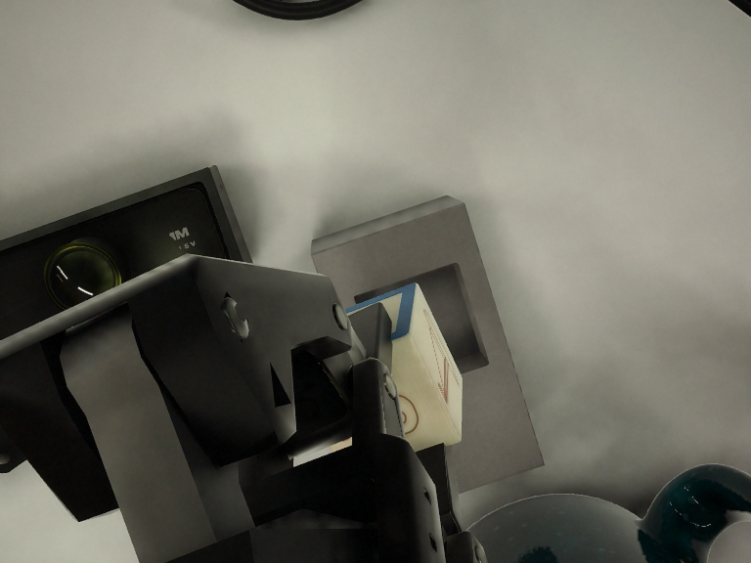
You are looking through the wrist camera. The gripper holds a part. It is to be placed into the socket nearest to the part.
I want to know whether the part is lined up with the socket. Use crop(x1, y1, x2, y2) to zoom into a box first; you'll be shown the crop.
crop(120, 90, 510, 480)
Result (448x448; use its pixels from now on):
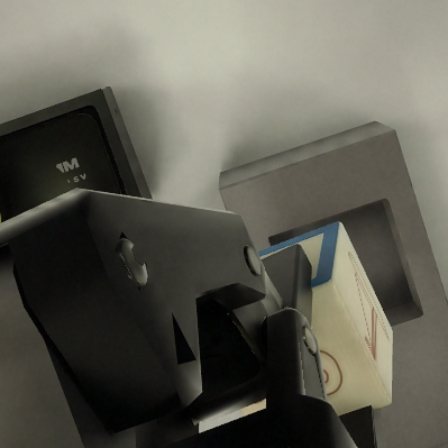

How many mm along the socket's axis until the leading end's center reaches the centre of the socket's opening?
Can't tell exactly when looking along the axis: probably 19 to 44 mm. A side view would help.

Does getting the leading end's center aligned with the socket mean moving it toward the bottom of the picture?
yes

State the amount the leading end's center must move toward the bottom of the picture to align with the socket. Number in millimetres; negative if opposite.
1.5

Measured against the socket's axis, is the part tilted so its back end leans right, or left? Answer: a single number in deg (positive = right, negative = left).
-9

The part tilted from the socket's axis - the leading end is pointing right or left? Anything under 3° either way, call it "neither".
right
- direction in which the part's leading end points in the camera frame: [0.10, -0.39, 0.92]

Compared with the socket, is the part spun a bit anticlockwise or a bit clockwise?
anticlockwise

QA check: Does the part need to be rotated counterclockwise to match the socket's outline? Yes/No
No

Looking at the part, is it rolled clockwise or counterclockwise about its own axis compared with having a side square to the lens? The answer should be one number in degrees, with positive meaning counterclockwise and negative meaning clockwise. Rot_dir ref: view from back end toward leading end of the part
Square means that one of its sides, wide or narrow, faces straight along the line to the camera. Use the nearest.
34
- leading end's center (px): (307, 298)
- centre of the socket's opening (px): (346, 277)
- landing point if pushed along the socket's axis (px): (299, 272)
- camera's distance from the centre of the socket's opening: 24.3 cm

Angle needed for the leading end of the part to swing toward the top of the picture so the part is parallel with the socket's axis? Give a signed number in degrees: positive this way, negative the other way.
-13
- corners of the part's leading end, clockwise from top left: (220, 264), (341, 218), (393, 331), (276, 371)
